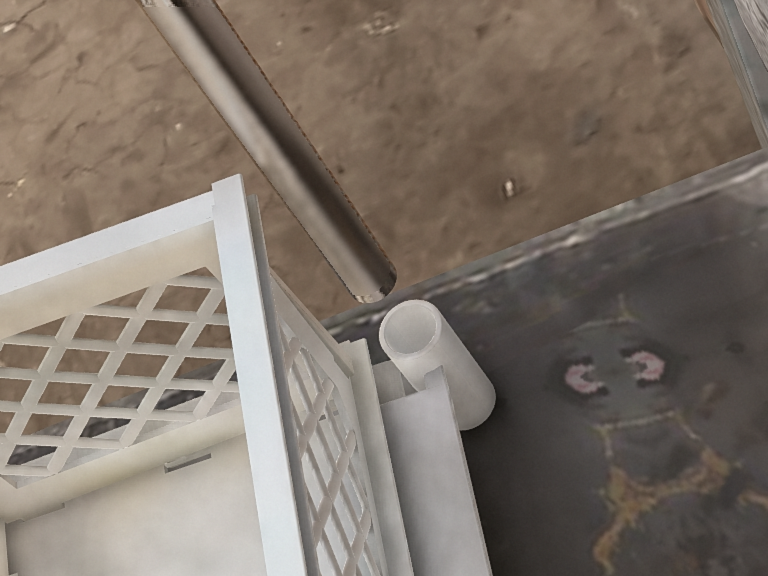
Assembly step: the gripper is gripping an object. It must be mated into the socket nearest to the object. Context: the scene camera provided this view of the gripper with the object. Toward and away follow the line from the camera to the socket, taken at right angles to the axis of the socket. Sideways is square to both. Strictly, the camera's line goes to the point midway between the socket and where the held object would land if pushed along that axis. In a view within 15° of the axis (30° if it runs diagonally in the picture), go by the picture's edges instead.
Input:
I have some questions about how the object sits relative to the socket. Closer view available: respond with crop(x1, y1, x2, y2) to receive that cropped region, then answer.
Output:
crop(270, 190, 500, 420)
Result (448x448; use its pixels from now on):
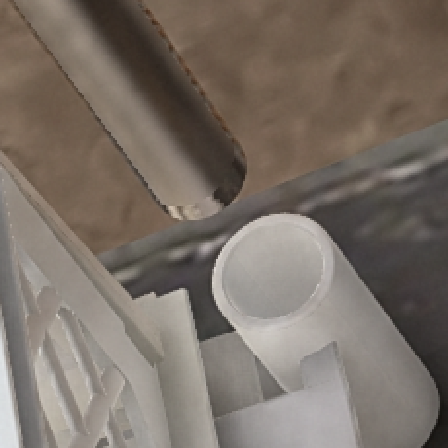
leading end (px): (198, 174)
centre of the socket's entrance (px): (272, 270)
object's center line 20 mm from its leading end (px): (154, 112)
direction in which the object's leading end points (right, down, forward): [0.32, 0.45, 0.83]
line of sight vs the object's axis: 34°
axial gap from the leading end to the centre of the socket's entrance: 19.3 mm
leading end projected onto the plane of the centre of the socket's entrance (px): (242, 231)
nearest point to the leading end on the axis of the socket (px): (229, 213)
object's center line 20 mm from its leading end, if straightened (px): (150, 111)
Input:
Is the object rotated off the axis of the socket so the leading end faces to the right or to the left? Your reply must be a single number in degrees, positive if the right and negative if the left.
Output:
-1
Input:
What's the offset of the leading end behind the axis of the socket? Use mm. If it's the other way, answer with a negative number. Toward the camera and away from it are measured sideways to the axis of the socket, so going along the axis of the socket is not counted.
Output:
9.2
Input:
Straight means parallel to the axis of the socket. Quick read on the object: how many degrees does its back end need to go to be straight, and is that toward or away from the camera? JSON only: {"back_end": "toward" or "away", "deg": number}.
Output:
{"back_end": "away", "deg": 2}
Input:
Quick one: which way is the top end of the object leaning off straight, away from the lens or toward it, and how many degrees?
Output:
Toward the lens, 2°
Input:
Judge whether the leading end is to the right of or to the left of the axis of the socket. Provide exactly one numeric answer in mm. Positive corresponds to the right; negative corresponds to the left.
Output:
-0.1
